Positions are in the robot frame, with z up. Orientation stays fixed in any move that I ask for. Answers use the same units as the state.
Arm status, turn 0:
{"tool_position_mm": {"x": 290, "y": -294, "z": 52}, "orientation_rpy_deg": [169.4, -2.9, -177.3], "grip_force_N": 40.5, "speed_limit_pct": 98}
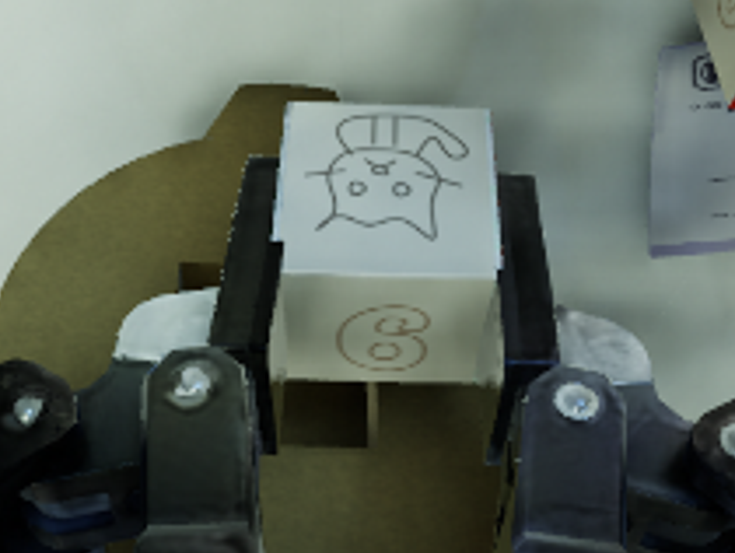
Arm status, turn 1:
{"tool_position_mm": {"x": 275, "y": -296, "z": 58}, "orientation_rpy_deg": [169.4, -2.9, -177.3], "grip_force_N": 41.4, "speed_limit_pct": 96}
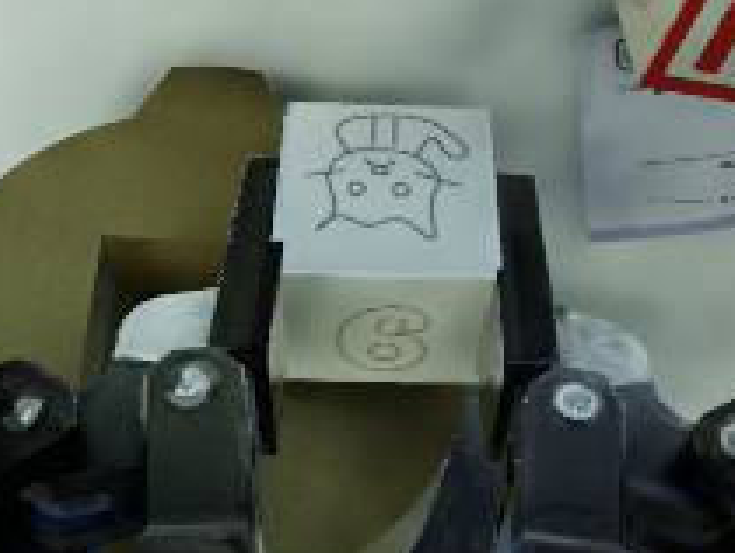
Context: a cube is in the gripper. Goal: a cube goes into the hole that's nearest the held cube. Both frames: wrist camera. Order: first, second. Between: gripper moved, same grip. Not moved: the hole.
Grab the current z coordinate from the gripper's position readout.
58 mm
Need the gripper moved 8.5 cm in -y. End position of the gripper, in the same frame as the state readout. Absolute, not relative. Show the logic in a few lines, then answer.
Now at {"x": 275, "y": -296, "z": 58}
Move by {"x": 0, "y": -85, "z": 0}
x: 275 + 0 = 275
y: -296 - 85 = -381
z: 58 + 0 = 58
=> {"x": 275, "y": -381, "z": 58}
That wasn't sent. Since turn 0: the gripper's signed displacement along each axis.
{"x": -15, "y": -2, "z": 6}
